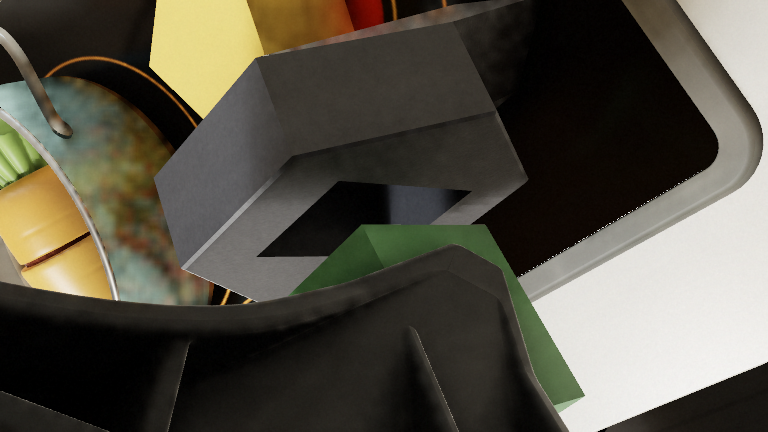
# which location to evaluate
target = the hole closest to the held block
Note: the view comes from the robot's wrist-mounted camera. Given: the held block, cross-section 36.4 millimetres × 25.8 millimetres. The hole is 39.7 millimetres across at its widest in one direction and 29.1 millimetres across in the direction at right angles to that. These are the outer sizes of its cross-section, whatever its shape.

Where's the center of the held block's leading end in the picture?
(386, 263)
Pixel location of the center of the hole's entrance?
(367, 222)
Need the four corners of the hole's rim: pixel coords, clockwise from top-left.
(256, 257), (338, 180), (472, 190), (389, 255)
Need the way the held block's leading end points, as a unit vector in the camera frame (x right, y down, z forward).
[-0.43, -0.81, 0.39]
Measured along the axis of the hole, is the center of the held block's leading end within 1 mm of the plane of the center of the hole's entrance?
No
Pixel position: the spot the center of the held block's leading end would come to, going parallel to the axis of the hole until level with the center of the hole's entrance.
(360, 199)
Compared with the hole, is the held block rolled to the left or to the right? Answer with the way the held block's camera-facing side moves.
Right
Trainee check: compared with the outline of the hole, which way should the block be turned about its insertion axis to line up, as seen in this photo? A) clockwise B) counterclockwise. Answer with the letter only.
B
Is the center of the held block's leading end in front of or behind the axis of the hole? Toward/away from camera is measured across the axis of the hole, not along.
In front
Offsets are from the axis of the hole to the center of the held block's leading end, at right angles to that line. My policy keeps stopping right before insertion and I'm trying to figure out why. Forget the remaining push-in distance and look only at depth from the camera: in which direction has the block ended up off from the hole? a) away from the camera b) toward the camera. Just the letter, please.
b
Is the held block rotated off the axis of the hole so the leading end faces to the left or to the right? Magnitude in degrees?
5° left
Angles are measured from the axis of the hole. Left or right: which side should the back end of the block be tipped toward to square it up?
Left
